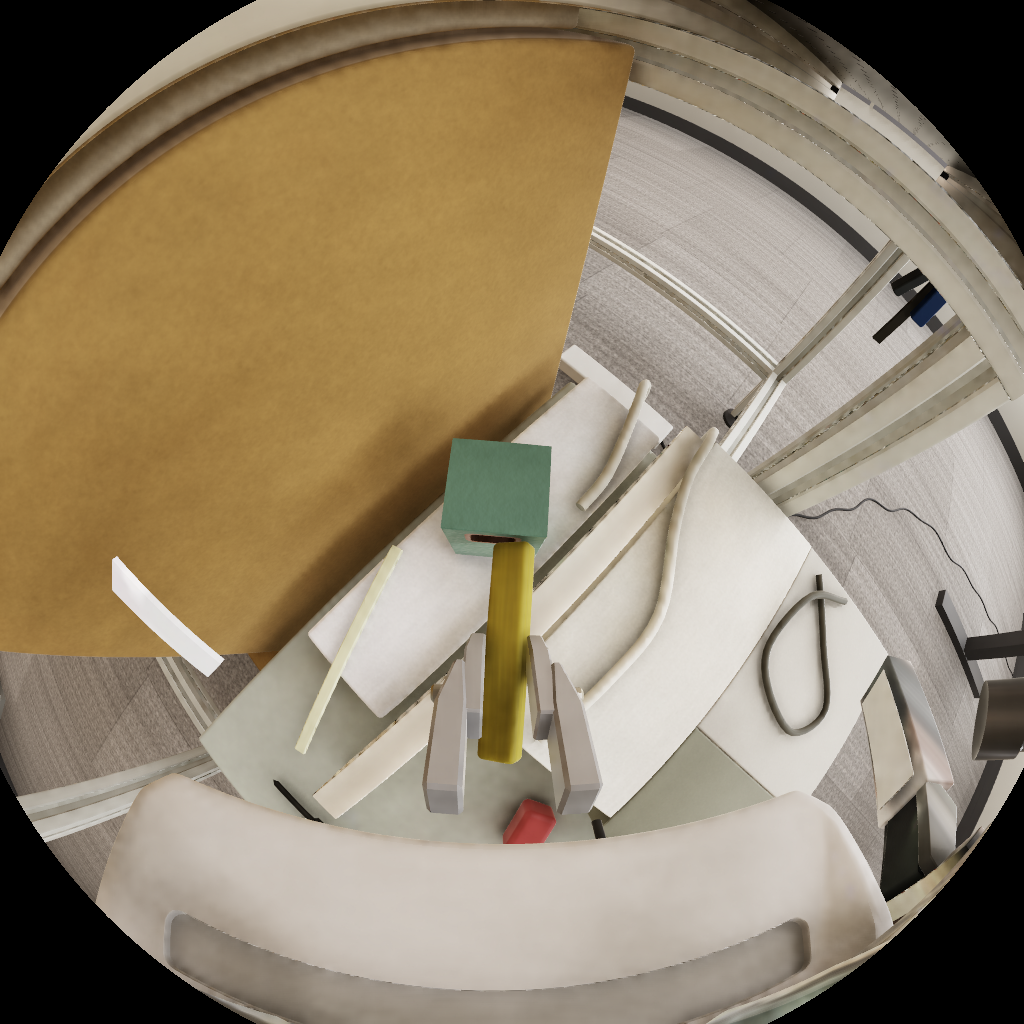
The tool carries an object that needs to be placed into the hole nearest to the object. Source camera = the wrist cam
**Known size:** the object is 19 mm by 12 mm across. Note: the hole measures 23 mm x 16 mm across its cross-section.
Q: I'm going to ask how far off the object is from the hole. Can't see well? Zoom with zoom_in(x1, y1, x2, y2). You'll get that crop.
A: zoom_in(380, 490, 590, 700)
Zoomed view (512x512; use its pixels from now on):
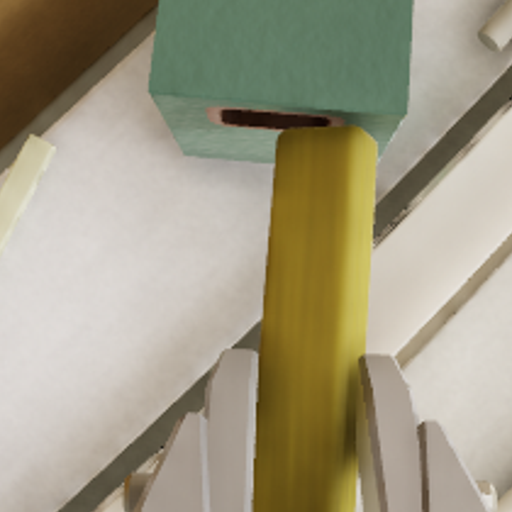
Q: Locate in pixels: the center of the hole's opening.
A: (275, 121)
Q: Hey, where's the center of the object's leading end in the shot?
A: (327, 131)
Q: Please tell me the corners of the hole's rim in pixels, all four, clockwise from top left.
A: (217, 107), (333, 117), (329, 133), (221, 124)
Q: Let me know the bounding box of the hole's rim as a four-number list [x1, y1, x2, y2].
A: [217, 107, 333, 133]
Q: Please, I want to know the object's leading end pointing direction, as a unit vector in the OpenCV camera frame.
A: [0.07, -0.93, 0.36]
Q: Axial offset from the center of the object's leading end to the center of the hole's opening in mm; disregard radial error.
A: 2 mm
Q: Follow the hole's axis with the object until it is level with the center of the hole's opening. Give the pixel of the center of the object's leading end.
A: (328, 122)
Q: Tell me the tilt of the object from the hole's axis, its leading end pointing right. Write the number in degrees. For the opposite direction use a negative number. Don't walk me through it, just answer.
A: 0
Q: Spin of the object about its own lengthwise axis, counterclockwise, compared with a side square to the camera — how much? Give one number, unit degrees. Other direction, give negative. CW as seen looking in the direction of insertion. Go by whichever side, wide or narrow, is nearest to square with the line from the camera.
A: 23
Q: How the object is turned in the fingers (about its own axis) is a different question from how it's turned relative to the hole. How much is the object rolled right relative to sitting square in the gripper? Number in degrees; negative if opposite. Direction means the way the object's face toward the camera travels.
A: -27
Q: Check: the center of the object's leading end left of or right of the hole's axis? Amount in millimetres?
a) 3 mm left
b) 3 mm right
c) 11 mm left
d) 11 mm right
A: d
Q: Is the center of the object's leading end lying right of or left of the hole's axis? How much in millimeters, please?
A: 11 mm right
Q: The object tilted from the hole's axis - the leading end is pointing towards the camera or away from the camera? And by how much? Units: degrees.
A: 5° away
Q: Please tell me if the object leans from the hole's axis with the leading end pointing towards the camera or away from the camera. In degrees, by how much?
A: 5° away
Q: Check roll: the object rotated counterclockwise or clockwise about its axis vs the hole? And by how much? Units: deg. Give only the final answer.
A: 25° counterclockwise
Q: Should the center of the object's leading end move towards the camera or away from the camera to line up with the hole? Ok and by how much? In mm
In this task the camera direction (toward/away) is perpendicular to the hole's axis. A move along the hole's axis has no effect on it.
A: Hard to tell from this view: somewhere between 2 mm towards and 9 mm away. I'd look again from closer, or from another side.
